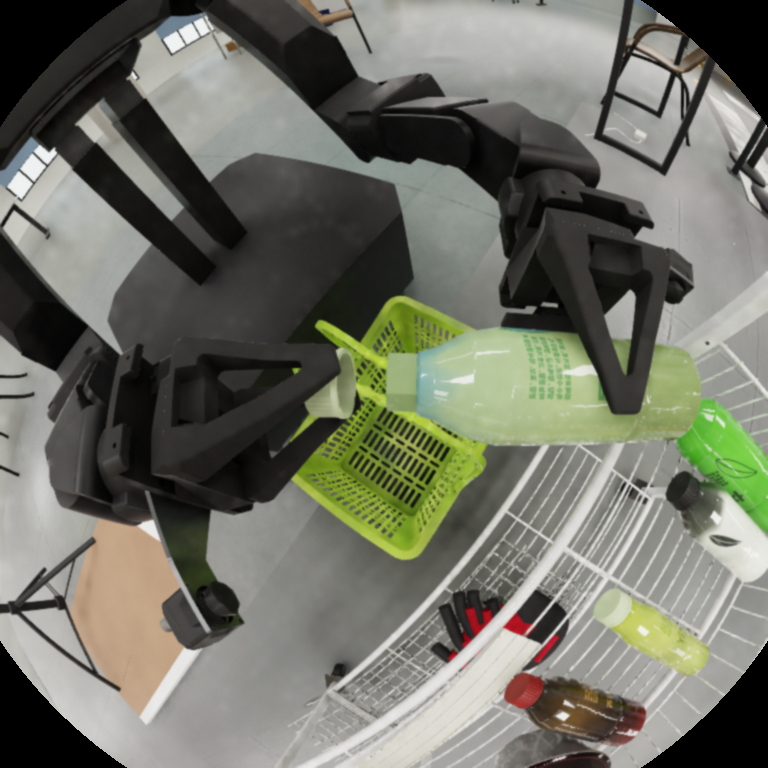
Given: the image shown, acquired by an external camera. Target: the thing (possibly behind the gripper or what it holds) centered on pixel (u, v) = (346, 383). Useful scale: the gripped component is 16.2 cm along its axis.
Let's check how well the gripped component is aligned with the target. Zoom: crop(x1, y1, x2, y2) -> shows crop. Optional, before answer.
crop(320, 260, 640, 580)
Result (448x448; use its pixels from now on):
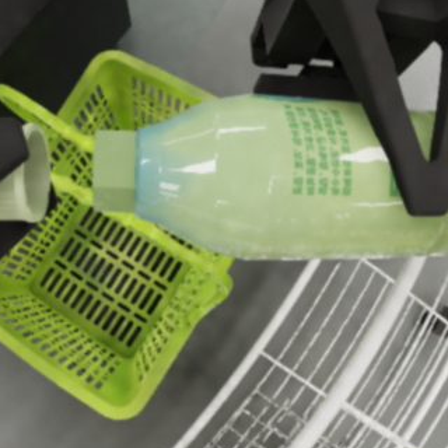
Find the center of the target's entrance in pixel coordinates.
(37, 172)
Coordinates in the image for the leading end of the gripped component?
(96, 171)
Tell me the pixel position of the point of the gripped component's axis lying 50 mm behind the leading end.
(251, 176)
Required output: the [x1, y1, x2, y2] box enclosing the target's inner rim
[23, 129, 48, 216]
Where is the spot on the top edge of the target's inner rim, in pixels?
(36, 129)
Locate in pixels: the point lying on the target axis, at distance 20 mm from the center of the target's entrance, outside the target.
(97, 171)
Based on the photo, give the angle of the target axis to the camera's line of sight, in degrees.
73°
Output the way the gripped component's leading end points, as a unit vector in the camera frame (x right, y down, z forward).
[-1.00, -0.03, 0.09]
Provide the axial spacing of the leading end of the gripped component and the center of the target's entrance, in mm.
19.4 mm
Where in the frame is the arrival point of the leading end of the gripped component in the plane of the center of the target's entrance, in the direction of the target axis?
(37, 172)
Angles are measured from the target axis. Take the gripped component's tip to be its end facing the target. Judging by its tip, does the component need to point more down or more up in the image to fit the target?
down
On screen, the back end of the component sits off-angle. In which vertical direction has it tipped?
Down
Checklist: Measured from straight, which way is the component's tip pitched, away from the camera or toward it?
The tip is pitched 5° toward the camera.
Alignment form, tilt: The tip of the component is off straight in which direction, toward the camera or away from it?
The tip is off straight by 5° toward the camera.
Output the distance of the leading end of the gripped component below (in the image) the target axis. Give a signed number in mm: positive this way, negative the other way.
-0.1
